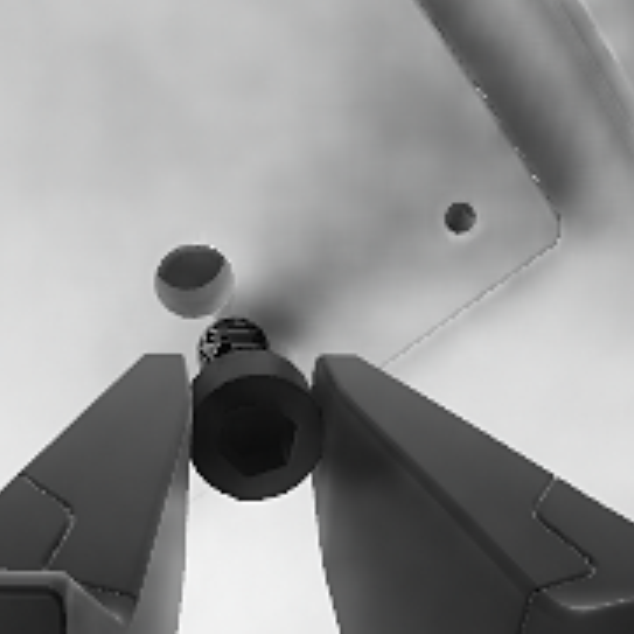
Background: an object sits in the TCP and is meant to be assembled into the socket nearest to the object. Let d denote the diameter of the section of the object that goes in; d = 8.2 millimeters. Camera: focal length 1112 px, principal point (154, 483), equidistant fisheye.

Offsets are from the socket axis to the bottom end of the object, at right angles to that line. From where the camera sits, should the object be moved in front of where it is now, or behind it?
in front
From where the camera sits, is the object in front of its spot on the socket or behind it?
behind
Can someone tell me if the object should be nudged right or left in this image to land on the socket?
It should be nudged left.
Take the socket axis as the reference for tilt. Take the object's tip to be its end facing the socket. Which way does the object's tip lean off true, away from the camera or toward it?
Away
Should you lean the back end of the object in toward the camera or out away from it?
away
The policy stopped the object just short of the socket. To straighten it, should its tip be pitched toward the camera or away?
Its tip should be pitched toward the camera.
